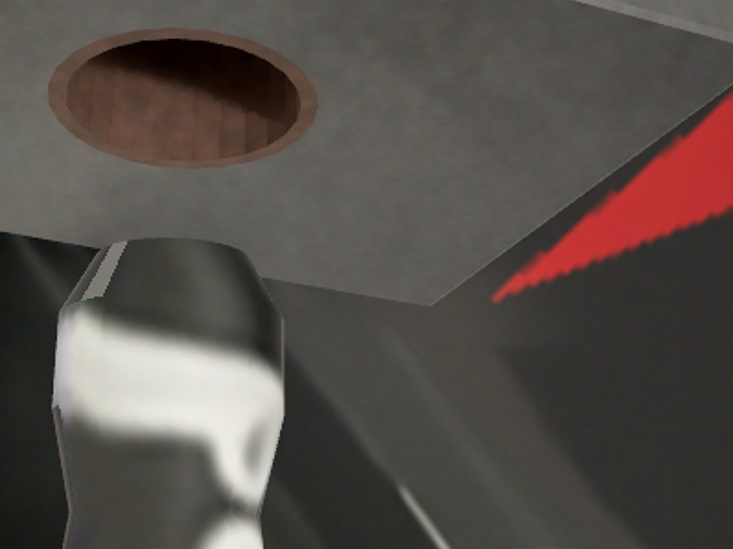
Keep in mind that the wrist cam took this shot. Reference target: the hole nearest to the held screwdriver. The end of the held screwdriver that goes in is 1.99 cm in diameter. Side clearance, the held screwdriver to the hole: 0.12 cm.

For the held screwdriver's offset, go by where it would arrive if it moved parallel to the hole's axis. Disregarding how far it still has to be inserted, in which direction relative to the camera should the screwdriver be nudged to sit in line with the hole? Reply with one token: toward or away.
toward

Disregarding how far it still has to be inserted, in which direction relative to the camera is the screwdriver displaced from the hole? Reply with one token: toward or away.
away

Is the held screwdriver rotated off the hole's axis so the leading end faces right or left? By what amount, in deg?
Left, 1.2°

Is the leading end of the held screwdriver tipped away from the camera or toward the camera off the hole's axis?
Toward

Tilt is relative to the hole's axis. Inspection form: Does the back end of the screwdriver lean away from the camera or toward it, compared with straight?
The back end leans 8.2° away from the camera.
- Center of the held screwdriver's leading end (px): (173, 259)
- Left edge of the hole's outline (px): (64, 98)
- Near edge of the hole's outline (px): (186, 38)
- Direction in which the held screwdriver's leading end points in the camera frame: [0.01, -0.93, 0.37]

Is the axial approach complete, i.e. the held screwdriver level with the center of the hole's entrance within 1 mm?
No
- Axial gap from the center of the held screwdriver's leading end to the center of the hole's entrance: 15 mm
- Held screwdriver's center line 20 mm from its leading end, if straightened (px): (161, 481)
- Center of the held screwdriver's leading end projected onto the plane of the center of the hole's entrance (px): (181, 116)
